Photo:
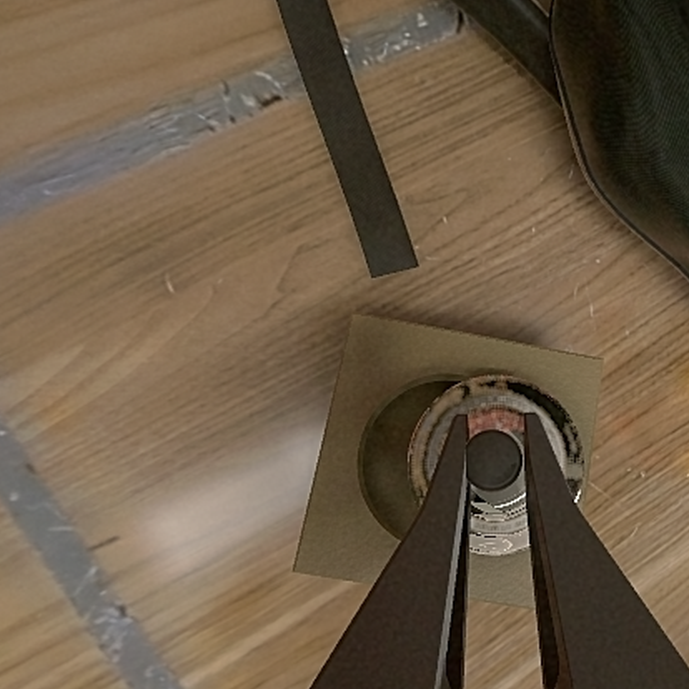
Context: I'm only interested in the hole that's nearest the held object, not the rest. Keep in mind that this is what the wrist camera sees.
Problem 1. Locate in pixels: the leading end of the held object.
(496, 462)
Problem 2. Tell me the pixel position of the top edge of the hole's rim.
(448, 373)
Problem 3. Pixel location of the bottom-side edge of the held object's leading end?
(496, 554)
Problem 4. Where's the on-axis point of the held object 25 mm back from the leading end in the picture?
(495, 462)
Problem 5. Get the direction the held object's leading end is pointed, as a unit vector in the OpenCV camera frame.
[0.01, 0.19, 0.98]
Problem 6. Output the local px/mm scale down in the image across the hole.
2.3
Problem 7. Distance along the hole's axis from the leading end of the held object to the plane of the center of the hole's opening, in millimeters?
Unclear from nearly end-on: about 0 to 26 mm. A side view would help.
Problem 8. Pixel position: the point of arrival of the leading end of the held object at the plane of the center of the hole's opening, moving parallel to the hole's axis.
(493, 462)
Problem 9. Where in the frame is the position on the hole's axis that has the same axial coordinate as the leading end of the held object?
(447, 459)
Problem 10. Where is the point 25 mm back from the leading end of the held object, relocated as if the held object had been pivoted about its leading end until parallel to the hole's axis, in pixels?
(502, 461)
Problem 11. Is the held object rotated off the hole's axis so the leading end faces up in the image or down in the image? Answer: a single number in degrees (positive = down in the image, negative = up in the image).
-0.9
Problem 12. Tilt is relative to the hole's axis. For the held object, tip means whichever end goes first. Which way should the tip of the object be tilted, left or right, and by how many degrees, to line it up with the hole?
Left, 6.5 degrees
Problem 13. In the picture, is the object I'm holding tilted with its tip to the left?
No
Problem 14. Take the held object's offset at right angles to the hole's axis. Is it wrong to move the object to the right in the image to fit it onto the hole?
Yes
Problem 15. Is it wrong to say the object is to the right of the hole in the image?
No
